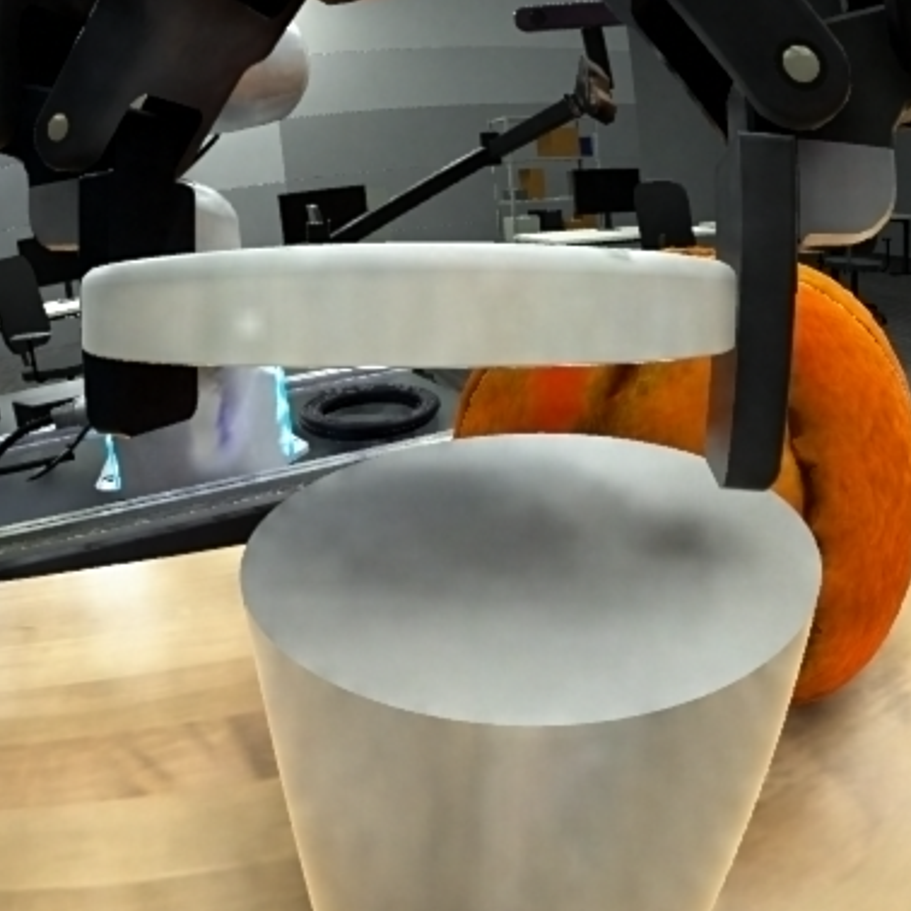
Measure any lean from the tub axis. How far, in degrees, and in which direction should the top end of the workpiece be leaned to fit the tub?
3.5° to the left

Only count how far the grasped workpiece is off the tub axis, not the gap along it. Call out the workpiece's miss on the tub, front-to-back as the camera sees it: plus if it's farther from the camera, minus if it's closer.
+7 mm

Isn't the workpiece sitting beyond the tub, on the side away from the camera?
Yes

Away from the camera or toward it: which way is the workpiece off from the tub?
away

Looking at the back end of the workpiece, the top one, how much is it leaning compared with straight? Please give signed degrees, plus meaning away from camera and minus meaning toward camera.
+7.1°

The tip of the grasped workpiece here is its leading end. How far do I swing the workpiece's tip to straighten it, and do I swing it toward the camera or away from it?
7.1°, away from the camera

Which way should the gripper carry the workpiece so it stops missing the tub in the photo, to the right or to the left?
It should carry it to the right.
